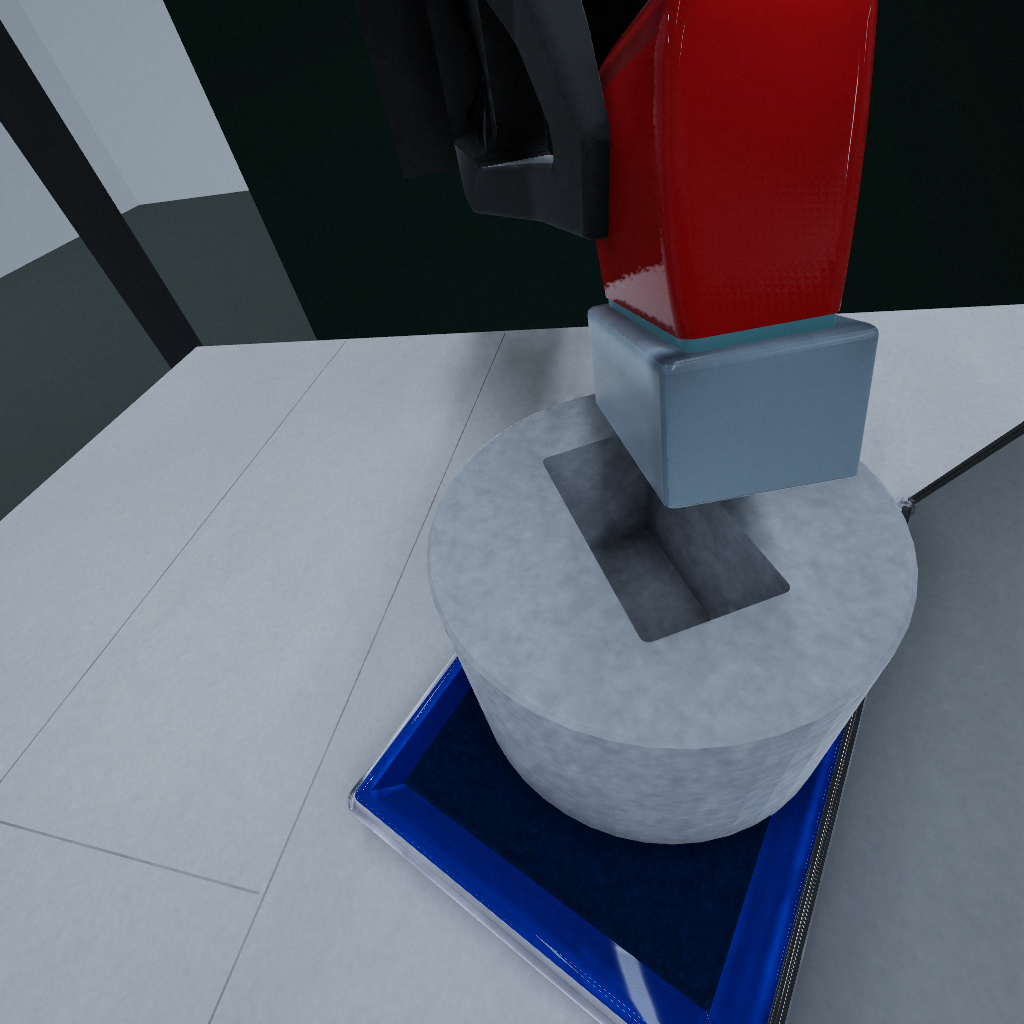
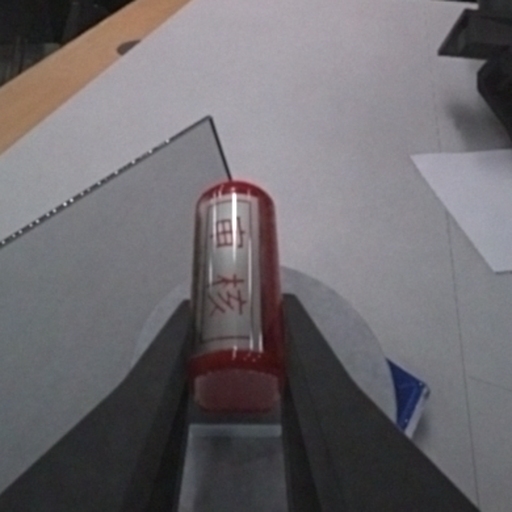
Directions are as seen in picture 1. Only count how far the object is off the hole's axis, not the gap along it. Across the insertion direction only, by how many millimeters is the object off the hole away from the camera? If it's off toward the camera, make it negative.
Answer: +3.8 mm

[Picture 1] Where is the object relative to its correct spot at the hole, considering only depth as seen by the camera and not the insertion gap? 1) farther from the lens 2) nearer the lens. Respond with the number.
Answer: 1

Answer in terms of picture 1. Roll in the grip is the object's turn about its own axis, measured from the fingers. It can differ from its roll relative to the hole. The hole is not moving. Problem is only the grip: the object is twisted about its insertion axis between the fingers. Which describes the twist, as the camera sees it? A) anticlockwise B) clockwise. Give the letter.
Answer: A

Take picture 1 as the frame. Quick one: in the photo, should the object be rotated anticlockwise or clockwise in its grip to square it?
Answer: It should be rotated clockwise in its grip.

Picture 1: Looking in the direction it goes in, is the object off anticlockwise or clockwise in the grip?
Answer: anticlockwise

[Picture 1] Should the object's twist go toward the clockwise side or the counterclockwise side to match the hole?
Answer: counterclockwise

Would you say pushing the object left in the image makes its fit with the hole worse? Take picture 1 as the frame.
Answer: No

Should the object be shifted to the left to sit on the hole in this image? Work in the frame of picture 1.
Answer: Yes

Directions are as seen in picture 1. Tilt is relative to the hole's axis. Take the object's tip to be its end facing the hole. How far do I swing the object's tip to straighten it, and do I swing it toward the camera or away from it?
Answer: 16°, away from the camera

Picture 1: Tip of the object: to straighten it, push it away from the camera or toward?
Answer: Away

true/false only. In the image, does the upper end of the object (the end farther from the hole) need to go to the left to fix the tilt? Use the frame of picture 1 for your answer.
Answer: false
